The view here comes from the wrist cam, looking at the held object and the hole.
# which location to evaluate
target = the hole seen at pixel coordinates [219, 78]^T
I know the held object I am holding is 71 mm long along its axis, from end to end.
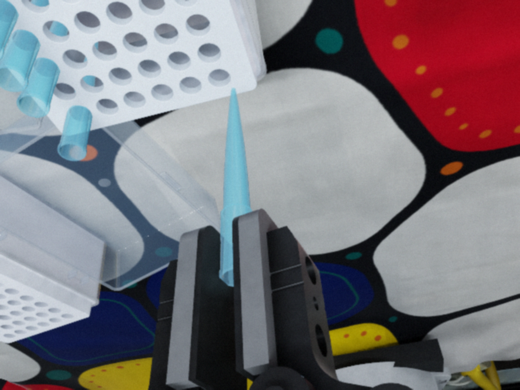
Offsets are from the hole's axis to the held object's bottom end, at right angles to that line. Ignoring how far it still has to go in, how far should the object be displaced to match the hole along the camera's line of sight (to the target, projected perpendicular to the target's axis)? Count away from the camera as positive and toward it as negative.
+2.1 mm
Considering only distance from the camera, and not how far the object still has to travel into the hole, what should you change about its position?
Move it farther from the camera
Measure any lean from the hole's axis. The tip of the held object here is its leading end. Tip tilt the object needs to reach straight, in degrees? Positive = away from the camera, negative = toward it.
-1.6°
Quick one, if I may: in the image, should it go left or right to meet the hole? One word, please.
left
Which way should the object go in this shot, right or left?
It should go left.
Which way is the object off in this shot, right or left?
It's off to the right.
